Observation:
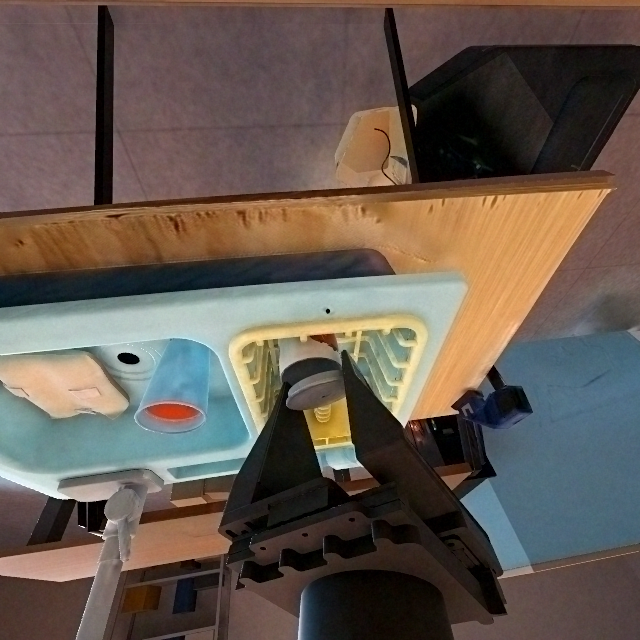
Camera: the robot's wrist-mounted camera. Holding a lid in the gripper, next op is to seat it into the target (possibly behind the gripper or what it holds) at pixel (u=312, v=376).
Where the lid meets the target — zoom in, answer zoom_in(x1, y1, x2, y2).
zoom_in(250, 300, 370, 420)
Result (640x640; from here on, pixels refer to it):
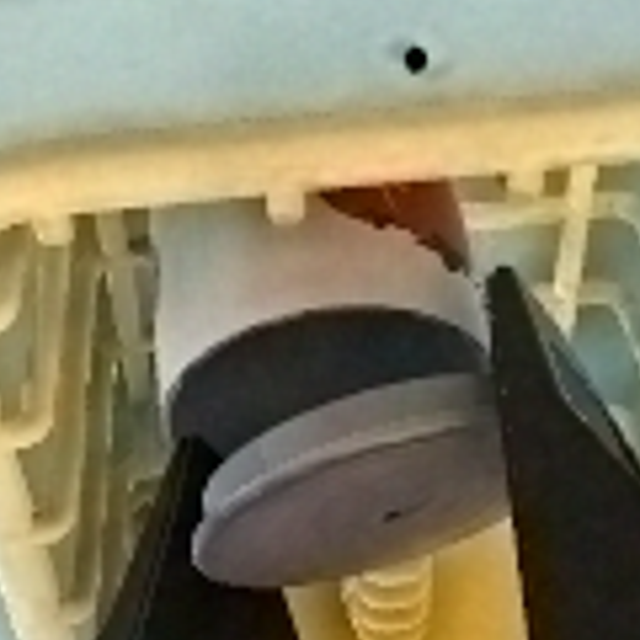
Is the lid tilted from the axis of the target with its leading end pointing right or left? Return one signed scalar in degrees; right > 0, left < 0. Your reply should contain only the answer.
-8
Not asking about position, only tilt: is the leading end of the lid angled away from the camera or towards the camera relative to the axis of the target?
towards
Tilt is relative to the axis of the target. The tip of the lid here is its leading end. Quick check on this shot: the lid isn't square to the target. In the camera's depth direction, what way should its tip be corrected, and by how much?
Away from the camera, 13°
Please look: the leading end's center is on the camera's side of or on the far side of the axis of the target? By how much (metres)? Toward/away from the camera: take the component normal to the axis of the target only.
camera's side, 0.0106 m
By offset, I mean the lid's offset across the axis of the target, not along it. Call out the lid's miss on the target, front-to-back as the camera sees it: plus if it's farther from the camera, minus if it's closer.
-10.6 mm
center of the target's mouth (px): (331,408)
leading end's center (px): (372,454)
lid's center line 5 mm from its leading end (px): (384,494)
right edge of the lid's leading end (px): (537,405)
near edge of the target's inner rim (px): (315,310)
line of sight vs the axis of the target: 56°
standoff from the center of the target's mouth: 0.0145 m
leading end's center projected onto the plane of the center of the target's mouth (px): (356,355)
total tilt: 15°
